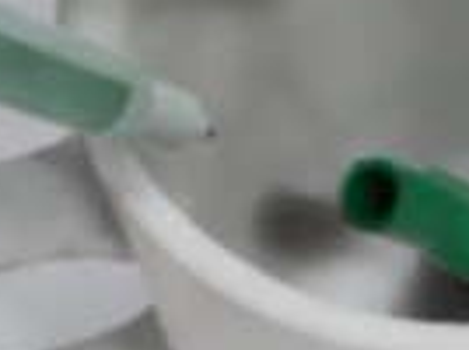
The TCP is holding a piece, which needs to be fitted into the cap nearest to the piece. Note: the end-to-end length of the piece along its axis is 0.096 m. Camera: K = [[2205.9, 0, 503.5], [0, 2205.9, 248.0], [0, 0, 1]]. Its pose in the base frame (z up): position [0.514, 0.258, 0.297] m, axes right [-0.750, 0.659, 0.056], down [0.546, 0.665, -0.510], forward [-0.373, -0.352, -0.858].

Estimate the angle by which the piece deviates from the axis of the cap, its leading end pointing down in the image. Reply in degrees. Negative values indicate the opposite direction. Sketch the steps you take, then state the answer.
Leading end at (211, 133)
30 mm back along its center line: (73, 82)
If it were straight, that would be at (77, 81)
The difference has a component of 2.0 px down in the image
At about 9.37 px/mm, that's 2.0 / 9.37 = 0.2 mm
Its rear end leans asin(0.2 / 30) = 0° that way
=> 0
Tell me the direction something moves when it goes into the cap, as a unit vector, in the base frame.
[-0.54, 0.00, -0.84]
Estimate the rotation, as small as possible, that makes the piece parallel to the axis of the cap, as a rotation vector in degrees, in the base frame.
[0, -1, 0]
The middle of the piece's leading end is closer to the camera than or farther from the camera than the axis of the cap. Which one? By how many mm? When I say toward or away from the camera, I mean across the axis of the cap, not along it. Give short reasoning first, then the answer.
Leading end at (211, 133), cap at (371, 194)
Gap along the axis ≈ 34.3 mm
Pushed straight in, it lands at (333, 181)
Its miss has a component of 40.1 px farther from the camera
Scale that way ≈ 6.73 px/mm
Offset = 40.1 / 6.73 = 6.0 mm
=> 6.0 mm farther
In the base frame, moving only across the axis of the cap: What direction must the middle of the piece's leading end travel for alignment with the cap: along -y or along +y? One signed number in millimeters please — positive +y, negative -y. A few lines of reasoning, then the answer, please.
Move down in the image ≈ -0.2 mm, along [0.78, 0.38, -0.50]
Move farther from the camera ≈ -6.0 mm, along [0.32, -0.93, -0.20]
y: -0.2 × 0.38 + -6.0 × -0.93 = 5.5 mm
=> 5.5
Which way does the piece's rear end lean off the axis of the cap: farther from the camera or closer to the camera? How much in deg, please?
1° farther
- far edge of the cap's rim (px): (348, 185)
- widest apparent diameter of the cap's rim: 54 px
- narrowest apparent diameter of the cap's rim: 49 px
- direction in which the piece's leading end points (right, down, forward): [0.37, 0.13, 0.92]
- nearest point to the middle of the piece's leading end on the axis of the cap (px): (252, 147)
